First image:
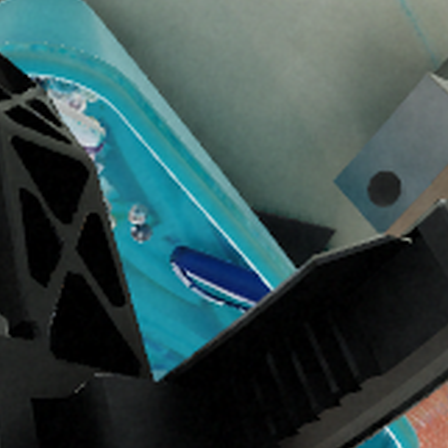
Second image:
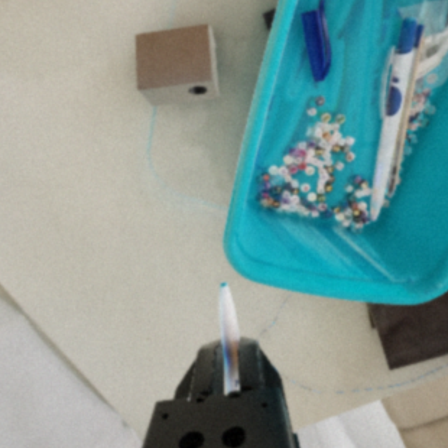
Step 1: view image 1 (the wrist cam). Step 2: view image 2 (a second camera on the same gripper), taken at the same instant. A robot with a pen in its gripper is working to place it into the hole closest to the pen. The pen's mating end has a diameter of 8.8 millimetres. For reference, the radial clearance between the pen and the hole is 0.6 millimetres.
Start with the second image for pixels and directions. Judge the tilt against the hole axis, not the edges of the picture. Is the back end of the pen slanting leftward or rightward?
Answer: It slants rightward.
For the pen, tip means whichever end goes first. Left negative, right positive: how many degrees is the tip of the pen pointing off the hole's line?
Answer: -2.4°
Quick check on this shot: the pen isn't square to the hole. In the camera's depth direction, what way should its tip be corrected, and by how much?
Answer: Away from the camera, 13.2°
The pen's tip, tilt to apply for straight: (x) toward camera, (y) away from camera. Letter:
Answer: y
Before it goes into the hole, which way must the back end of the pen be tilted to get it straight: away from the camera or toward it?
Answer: The back end must be tilted 13.2° toward the camera.
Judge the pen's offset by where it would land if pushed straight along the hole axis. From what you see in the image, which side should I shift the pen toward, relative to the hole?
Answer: The left
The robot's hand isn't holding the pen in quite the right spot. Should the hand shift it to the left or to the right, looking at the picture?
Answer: It should shift it to the left.
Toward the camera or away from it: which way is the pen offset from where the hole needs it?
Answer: Away
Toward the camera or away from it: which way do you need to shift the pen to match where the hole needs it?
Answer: Toward
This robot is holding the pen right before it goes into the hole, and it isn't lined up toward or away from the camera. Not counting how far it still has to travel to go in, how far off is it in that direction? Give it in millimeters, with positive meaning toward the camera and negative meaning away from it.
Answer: -6.2 mm
